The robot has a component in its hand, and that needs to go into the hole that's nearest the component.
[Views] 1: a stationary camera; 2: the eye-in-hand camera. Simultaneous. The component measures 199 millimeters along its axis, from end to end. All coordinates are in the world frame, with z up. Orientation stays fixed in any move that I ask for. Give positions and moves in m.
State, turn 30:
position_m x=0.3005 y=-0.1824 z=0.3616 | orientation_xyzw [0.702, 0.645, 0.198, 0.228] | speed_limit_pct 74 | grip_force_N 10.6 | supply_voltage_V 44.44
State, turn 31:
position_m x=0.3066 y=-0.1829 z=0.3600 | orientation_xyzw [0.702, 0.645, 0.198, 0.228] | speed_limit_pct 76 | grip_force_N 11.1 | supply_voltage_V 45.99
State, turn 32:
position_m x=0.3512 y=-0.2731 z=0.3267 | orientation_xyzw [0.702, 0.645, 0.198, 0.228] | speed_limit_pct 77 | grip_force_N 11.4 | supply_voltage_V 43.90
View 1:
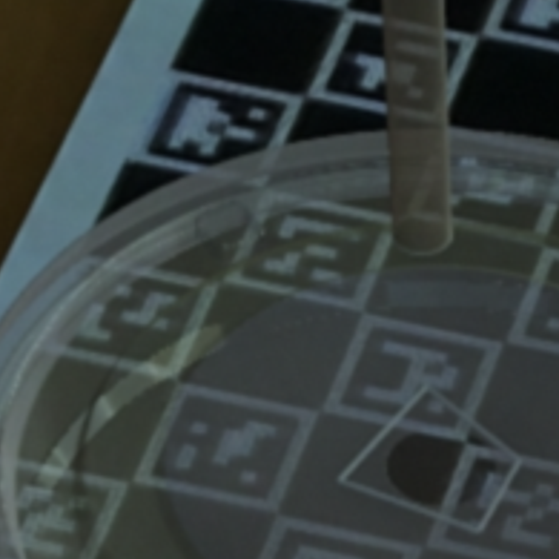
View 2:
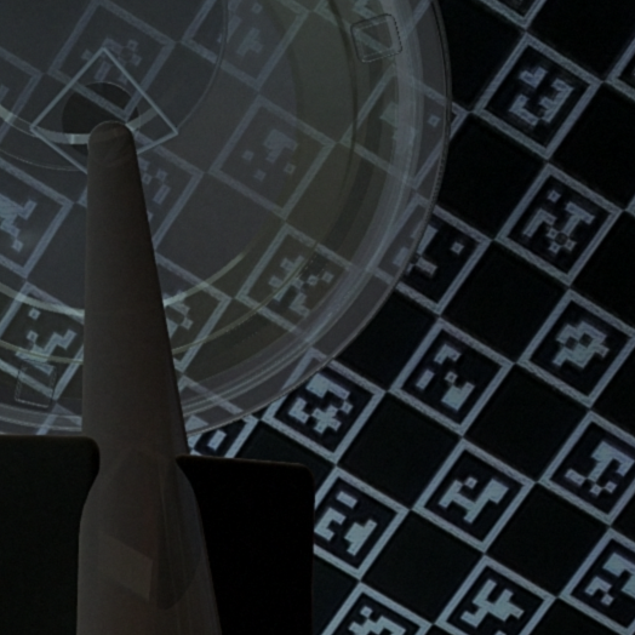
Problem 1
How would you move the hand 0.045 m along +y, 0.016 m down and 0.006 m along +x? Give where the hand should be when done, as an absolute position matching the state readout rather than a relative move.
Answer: x=0.3572 y=-0.2281 z=0.3107
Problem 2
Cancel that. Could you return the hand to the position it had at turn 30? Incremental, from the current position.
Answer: x=-0.0507 y=0.0907 z=0.0349
